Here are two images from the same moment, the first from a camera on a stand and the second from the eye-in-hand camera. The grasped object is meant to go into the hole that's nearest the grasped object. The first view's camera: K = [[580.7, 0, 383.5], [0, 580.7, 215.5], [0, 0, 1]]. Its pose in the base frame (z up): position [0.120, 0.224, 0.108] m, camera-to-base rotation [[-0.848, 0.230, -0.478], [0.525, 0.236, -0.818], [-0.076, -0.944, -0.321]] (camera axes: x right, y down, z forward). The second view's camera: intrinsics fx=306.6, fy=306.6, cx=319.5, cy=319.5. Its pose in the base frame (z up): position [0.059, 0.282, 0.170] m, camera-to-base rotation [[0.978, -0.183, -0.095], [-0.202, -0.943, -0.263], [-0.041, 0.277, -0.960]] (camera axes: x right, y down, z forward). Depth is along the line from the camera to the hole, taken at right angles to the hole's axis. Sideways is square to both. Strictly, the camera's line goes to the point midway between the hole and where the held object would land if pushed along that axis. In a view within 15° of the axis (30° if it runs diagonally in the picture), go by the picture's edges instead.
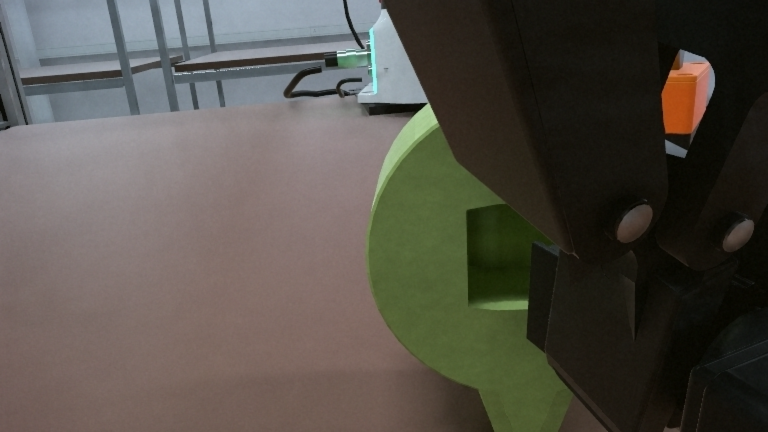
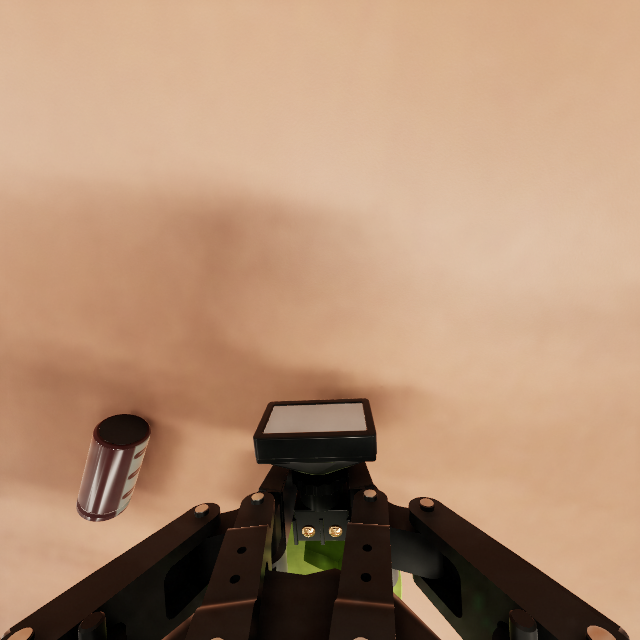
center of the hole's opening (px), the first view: [529, 257]
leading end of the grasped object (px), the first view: [578, 277]
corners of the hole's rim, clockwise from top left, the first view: [466, 205], [595, 199], [589, 307], [468, 311]
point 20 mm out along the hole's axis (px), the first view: [547, 296]
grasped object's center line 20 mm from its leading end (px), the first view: [652, 321]
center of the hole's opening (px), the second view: [332, 544]
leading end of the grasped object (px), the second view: [324, 523]
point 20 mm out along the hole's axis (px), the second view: [349, 516]
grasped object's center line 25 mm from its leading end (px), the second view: [320, 480]
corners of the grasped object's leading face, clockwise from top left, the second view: [300, 505], [349, 504], [352, 545], [294, 545]
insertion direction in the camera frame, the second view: [-0.39, 0.88, 0.27]
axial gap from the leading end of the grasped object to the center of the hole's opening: 10 mm
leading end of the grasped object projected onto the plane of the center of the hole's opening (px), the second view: [316, 537]
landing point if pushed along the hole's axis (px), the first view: [567, 259]
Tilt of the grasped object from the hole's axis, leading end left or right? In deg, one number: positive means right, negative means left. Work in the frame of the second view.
+25.9
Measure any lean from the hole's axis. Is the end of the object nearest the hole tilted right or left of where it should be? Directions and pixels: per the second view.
right
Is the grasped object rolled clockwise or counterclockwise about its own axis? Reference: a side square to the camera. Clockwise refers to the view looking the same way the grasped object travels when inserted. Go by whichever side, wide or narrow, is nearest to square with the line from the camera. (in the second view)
clockwise
